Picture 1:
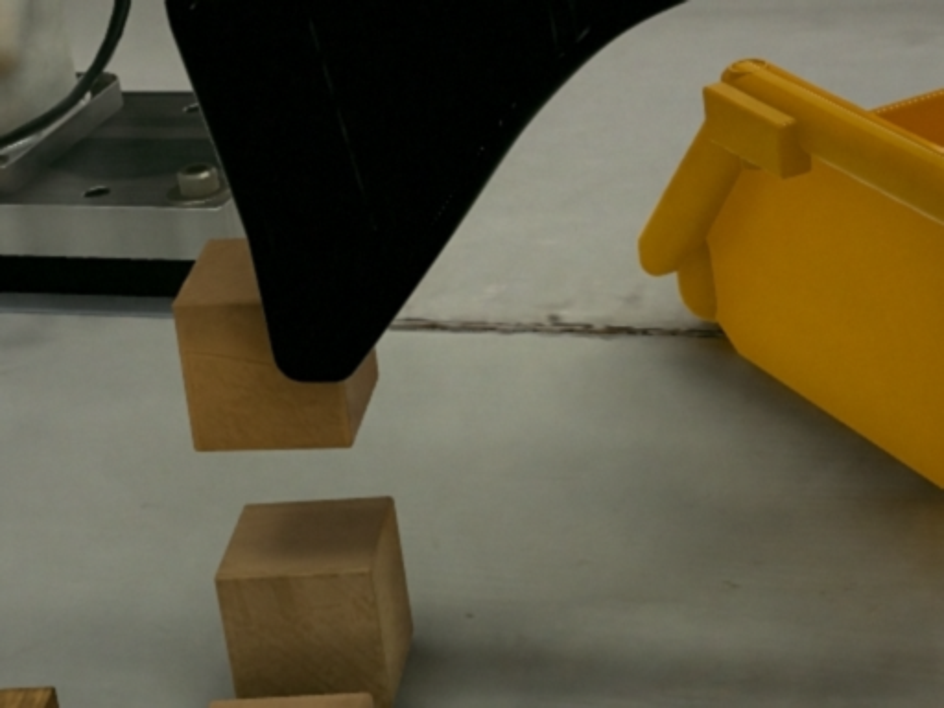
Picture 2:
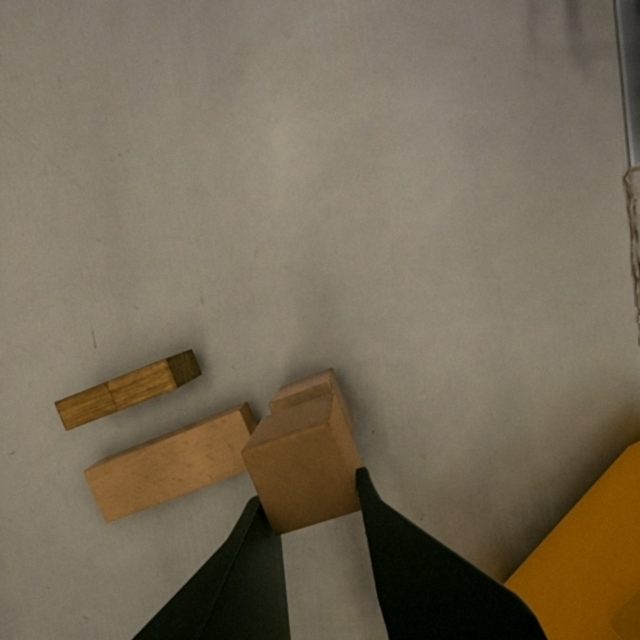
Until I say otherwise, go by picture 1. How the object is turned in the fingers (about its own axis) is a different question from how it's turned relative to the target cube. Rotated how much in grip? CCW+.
+3°
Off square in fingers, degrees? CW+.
-3°
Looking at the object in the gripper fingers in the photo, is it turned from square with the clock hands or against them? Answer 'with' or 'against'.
against
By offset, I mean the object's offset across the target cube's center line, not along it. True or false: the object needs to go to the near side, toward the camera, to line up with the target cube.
True
